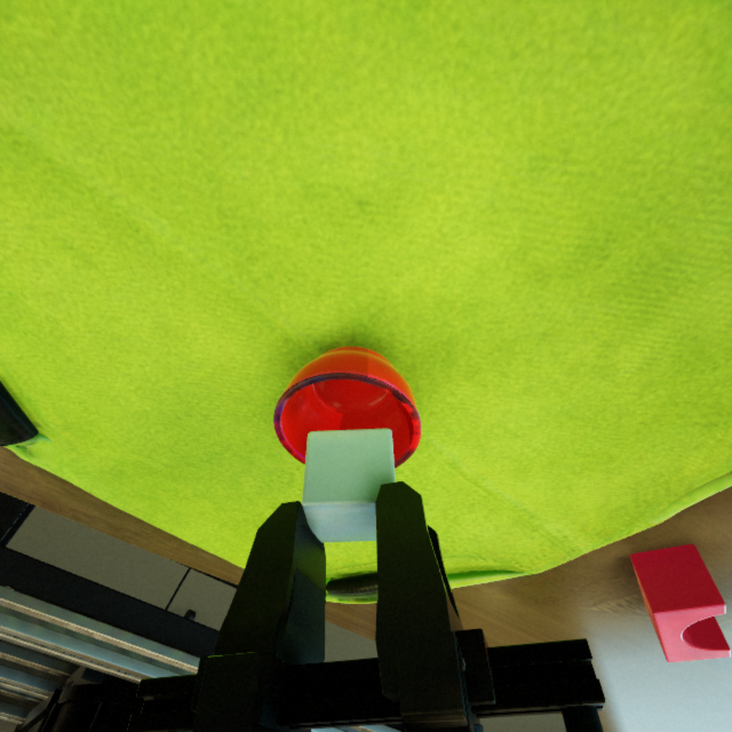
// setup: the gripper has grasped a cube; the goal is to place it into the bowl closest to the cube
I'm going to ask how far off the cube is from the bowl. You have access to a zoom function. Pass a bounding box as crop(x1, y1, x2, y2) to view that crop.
crop(190, 290, 450, 550)
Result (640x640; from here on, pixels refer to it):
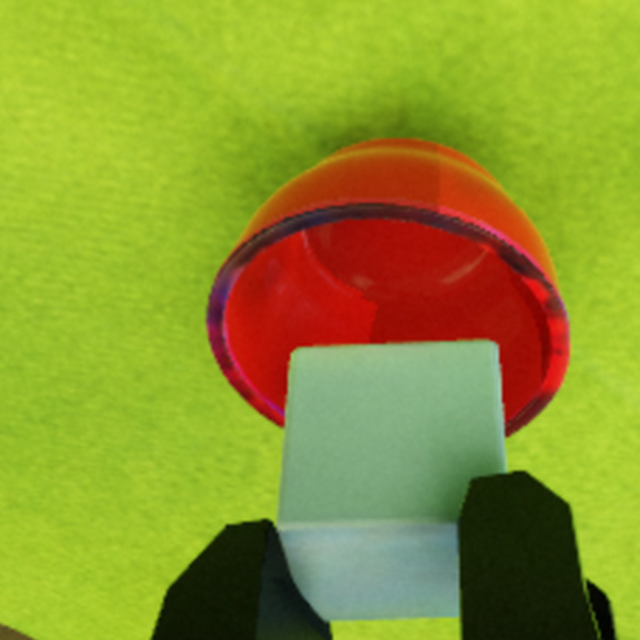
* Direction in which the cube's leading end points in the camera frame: [-0.02, -0.72, 0.69]
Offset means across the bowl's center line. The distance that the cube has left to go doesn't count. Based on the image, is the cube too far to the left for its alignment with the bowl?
No
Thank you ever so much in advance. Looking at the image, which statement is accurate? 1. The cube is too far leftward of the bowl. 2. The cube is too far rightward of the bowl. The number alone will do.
2
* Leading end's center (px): x=400, y=395
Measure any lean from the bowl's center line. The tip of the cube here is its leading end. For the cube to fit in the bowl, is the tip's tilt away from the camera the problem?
No
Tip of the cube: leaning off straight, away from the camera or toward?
Toward
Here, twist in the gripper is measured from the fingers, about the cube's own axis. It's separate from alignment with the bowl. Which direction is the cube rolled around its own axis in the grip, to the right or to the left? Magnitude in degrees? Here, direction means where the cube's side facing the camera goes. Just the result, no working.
13.7° right
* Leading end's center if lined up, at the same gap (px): x=380, y=392
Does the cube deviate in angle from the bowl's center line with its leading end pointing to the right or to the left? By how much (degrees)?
6.1° left
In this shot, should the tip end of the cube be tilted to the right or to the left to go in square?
It should be tilted to the right.
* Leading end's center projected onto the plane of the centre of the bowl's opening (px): x=405, y=349
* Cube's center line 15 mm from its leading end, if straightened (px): x=387, y=495
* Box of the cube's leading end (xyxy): [290, 335, 498, 448]
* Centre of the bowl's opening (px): x=387, y=346
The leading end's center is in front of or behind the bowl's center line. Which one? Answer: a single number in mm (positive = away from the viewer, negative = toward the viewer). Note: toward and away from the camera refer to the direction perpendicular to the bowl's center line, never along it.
0.1
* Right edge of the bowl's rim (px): x=549, y=368
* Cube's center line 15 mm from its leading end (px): x=399, y=505
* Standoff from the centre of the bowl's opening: 7.8 mm
